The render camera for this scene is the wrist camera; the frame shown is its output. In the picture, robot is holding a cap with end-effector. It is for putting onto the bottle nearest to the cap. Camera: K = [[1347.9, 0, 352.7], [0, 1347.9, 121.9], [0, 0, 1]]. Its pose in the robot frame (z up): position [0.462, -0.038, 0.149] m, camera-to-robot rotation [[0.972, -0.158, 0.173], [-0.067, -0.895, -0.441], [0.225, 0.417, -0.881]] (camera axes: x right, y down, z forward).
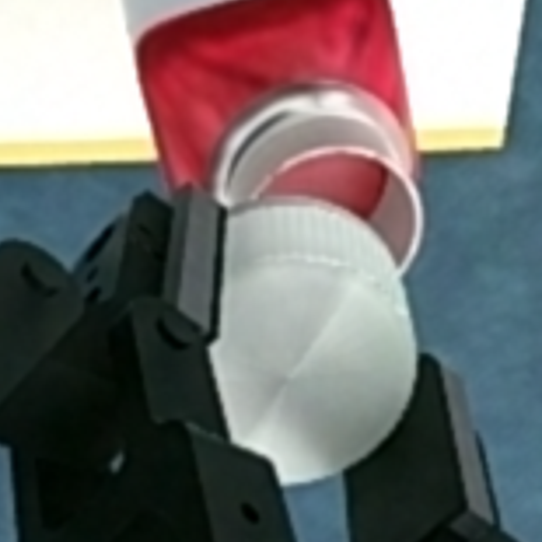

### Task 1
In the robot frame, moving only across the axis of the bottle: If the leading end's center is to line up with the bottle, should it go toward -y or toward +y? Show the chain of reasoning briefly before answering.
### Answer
Move to the right ≈ 13.1 mm, along [0.97, 0.22, 0.00]
Move further from the camera ≈ 5.4 mm, along [0.22, -0.97, 0.00]
y: 13.1 × 0.22 + 5.4 × -0.97 = -2.4 mm
Answer: -y

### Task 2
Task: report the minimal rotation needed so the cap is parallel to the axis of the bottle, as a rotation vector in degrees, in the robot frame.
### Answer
[4, 5, 0]

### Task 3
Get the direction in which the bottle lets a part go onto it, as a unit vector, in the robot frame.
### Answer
[0.00, 0.00, -1.00]

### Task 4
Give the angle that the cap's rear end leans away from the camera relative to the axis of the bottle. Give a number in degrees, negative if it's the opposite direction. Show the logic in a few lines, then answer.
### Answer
If it were straight, the cap would be seen about 34° from end-on
It's seen about 30° from end-on
Its rear end leans 34 - 30 = 4° nearer to the camera, so its leading end points further from the camera
Answer: -4

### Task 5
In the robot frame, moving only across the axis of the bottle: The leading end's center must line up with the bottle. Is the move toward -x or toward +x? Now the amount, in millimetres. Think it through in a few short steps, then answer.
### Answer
Move to the right ≈ 13.1 mm, along [0.97, 0.22, 0.00]
Move further from the camera ≈ 5.4 mm, along [0.22, -0.97, 0.00]
x: 13.1 × 0.97 + 5.4 × 0.22 = 13.9 mm
Answer: +x, 13.9 mm

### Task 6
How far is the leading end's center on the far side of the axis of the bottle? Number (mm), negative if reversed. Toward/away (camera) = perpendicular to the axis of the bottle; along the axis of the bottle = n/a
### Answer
-5.4

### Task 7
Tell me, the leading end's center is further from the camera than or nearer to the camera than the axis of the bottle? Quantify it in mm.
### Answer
Nearer, 5.4 mm

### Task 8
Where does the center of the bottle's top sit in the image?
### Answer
(331, 233)

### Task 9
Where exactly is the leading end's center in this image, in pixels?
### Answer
(278, 310)

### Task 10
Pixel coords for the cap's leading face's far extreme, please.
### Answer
(317, 410)

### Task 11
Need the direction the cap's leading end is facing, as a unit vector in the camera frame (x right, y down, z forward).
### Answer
[-0.13, -0.37, 0.92]

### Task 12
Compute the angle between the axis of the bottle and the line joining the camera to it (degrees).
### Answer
32 degrees

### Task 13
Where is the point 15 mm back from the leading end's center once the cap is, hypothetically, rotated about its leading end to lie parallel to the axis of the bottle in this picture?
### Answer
(296, 363)

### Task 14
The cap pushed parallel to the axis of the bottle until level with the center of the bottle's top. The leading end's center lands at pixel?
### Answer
(254, 235)

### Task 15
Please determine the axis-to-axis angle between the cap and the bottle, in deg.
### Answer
7 degrees
